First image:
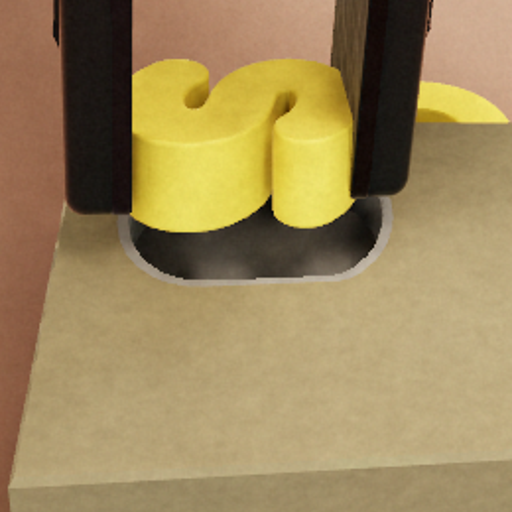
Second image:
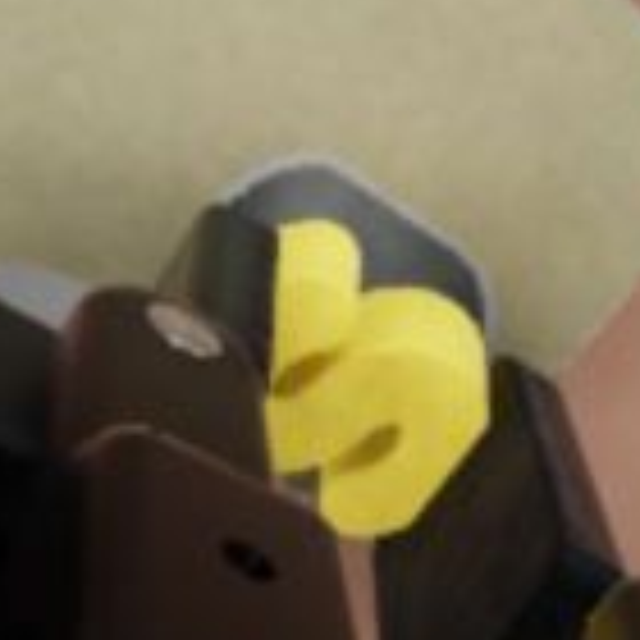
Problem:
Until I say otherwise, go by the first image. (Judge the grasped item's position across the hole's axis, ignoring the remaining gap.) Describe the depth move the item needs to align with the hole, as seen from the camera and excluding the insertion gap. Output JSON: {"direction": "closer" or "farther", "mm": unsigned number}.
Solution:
{"direction": "closer", "mm": 2.0}
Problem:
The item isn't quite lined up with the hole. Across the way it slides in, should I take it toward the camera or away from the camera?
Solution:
toward
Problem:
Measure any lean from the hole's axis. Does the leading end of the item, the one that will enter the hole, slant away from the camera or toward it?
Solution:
toward
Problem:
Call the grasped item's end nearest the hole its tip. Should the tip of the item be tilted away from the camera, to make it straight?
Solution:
Yes
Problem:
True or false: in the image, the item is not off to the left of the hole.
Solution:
False
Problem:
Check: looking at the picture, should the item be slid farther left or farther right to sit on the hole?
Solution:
Farther right
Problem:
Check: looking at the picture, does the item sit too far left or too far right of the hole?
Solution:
Too far left
